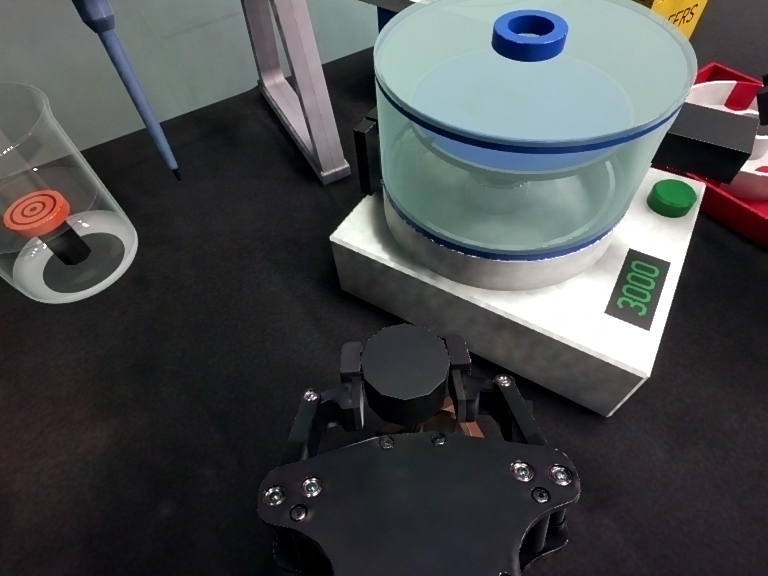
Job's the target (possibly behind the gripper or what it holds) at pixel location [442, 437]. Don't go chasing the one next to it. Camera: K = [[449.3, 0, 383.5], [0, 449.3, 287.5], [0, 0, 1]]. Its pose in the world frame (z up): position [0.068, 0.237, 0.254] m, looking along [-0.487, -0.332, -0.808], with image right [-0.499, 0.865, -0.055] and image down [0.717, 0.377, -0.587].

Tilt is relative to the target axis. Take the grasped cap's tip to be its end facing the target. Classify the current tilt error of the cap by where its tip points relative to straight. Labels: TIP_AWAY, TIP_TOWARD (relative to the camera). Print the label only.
TIP_TOWARD

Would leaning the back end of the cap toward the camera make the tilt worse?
No

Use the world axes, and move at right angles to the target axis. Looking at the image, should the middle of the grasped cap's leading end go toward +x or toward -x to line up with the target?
+x

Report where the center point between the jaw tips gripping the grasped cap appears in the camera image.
[403, 360]

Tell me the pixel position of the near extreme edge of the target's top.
[441, 468]

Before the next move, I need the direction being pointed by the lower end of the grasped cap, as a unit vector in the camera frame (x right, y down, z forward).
[0.05, 0.67, 0.74]

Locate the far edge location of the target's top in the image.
[442, 408]

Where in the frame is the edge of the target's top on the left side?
[412, 434]

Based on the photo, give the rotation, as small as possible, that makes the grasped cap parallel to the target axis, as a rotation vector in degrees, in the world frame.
[-3, 5, 0]

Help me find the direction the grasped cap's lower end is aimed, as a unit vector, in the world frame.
[0.09, 0.05, -0.99]

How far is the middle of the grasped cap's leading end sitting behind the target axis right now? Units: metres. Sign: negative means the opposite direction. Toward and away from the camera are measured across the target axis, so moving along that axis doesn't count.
0.016

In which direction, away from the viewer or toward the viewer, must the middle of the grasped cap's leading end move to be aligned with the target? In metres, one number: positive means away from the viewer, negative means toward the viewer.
-0.016

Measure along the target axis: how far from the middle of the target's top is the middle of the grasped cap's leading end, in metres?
0.012 m

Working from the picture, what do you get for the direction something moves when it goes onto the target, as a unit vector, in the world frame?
[0.00, 0.00, -1.00]

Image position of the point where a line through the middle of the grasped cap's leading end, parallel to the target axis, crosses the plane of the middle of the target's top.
[406, 398]

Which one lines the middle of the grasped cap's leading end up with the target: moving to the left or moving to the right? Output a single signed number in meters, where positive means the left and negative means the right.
-0.016

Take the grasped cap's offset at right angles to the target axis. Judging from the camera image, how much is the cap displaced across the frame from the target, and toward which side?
16 mm toward the left

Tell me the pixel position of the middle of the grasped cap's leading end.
[405, 387]

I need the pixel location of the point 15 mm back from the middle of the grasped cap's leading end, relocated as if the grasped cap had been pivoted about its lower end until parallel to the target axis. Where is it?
[405, 372]

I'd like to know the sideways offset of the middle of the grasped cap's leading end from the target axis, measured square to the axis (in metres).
0.023
